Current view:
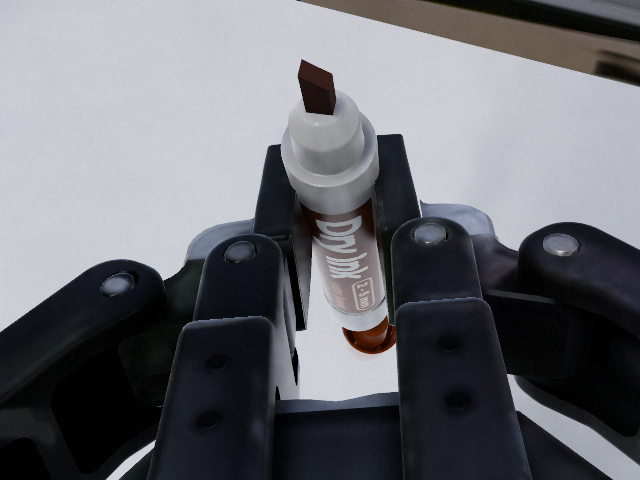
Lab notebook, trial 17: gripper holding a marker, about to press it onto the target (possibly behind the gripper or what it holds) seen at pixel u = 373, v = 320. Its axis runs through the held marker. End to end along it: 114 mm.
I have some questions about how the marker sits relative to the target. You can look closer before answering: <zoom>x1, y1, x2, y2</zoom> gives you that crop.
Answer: <zoom>300, 230, 410, 340</zoom>
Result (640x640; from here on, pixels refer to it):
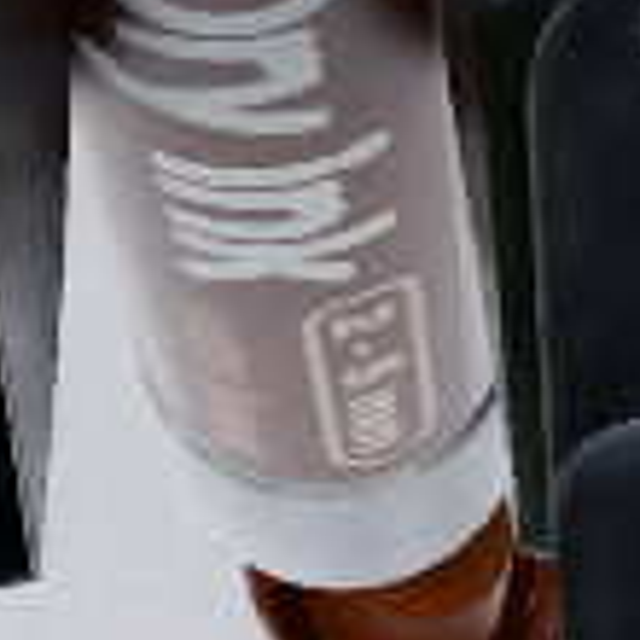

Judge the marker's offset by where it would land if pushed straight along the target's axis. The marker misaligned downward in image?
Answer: No

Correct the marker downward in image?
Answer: Yes

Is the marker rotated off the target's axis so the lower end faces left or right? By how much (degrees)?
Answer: Right, 7°

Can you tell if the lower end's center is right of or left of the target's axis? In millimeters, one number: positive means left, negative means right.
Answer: 4.1

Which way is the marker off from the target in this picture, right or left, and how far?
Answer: Left, 4.1 mm

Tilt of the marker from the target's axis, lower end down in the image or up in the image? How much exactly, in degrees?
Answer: Down, 3°

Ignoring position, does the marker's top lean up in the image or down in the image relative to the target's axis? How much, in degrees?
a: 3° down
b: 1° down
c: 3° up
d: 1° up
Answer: c
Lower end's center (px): (343, 417)
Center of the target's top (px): (425, 523)
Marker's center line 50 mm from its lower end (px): (270, 36)
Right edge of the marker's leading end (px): (523, 411)
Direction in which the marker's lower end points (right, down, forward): [0.11, 0.38, 0.92]

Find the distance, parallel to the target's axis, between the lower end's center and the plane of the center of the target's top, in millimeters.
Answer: Can't tell exactly when looking along the axis: probably 0 to 9 mm. A look from the side would help.
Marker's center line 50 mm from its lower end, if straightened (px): (417, 105)
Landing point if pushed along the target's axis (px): (341, 425)
